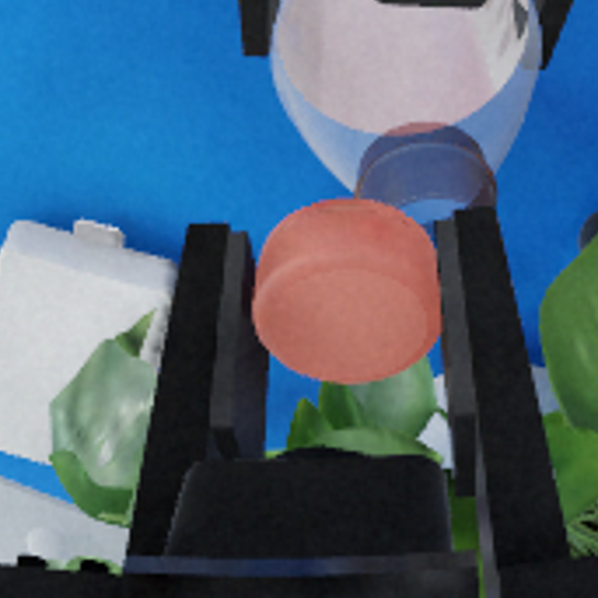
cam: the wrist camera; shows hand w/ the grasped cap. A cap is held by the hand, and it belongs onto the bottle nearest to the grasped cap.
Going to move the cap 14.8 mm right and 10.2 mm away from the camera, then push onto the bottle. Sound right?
Yes. It's already straight, so go ahead.
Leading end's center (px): (348, 265)
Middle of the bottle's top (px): (431, 245)
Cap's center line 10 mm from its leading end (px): (348, 306)
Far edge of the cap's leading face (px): (355, 327)
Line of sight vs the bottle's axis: 41.7°
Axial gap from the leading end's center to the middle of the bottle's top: 15.2 mm
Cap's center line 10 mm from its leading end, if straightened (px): (349, 307)
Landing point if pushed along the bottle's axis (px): (347, 209)
